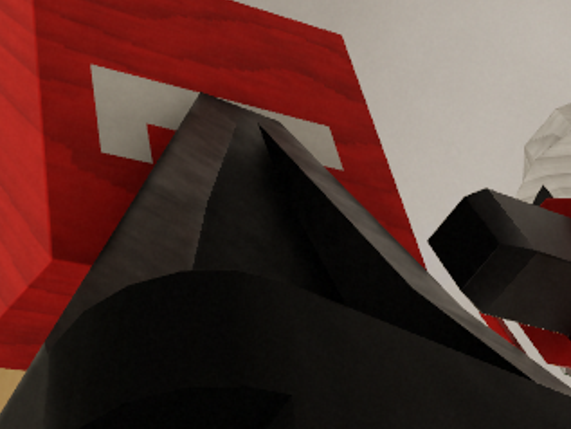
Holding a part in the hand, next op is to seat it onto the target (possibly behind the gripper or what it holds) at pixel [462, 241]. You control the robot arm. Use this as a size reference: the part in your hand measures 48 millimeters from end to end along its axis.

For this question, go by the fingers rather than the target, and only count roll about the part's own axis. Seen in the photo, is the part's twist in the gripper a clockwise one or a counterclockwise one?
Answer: It's a clockwise twist.
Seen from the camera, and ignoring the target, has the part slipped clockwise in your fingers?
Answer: Yes
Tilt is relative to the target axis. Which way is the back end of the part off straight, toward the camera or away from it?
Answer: Away from the camera, by 6°.
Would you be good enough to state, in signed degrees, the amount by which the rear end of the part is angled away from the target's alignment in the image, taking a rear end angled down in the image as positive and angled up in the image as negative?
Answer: +3°
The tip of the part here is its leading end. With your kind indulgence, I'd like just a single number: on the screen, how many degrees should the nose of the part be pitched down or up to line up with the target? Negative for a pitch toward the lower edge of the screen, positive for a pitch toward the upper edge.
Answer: -3°
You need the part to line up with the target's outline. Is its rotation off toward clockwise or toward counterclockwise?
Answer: It's off toward clockwise.
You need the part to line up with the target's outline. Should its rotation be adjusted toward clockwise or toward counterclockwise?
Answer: It should be adjusted toward counterclockwise.
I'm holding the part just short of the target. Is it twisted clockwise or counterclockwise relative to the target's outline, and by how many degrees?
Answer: Clockwise, 9 degrees.
